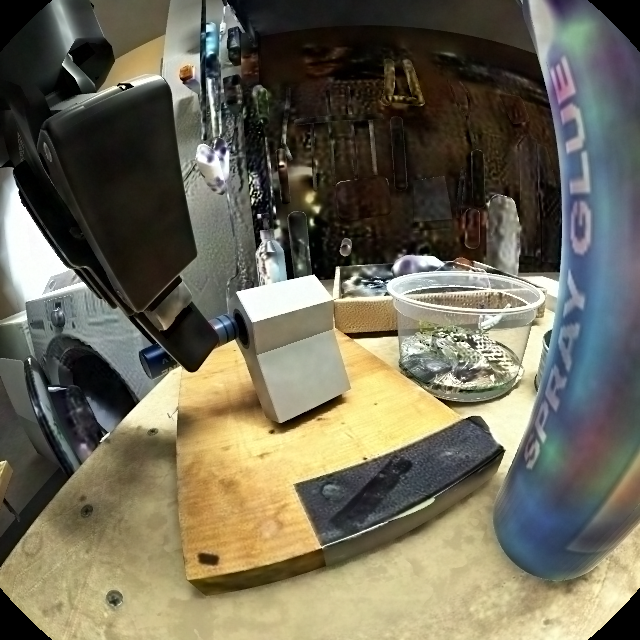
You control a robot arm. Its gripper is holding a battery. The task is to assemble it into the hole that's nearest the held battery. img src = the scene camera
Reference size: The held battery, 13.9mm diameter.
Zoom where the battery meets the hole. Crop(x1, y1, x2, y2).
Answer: crop(140, 250, 280, 390)
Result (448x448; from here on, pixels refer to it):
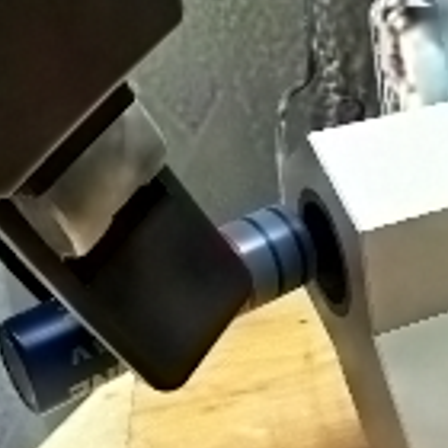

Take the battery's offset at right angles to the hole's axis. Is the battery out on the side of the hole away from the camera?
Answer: Yes

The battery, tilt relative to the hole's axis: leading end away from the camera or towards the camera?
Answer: Away

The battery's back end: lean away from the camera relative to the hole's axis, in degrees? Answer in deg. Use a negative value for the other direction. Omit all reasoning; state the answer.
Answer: -16

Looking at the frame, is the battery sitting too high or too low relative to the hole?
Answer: Too high

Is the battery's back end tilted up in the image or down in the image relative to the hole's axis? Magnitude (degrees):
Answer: 7 deg down

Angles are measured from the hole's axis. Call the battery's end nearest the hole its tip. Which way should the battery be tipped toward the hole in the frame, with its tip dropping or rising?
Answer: dropping

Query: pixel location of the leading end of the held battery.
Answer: [297, 241]

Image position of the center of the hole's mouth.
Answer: [322, 253]

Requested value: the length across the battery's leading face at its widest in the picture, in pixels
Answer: 84

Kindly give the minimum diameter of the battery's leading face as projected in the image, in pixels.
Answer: 43

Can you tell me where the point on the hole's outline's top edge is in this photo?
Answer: [308, 200]

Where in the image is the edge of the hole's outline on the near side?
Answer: [339, 248]

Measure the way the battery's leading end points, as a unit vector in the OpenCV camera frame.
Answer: [0.59, -0.33, 0.73]

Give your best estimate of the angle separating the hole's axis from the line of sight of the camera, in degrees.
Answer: 73

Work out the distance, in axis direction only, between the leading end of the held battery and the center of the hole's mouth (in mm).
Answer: 1

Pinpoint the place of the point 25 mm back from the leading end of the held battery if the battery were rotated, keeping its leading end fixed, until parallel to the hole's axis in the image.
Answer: [149, 284]

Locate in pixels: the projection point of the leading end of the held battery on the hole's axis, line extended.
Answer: [314, 255]

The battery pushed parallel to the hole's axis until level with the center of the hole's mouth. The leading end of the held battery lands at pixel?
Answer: [305, 238]
